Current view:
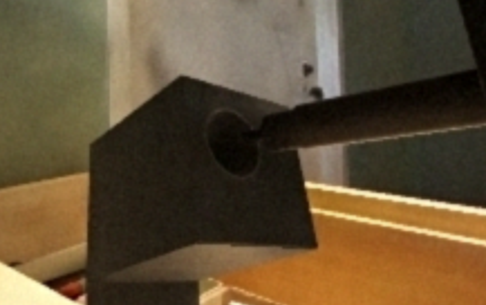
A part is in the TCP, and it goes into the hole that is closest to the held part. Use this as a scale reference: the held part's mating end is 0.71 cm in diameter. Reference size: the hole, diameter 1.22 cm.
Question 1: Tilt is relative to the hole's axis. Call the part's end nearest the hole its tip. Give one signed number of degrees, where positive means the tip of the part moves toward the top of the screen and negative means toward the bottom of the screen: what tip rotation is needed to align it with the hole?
-14.9
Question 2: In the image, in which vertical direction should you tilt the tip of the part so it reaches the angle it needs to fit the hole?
Down
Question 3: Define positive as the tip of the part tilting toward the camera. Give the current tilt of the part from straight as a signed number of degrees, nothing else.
3.3
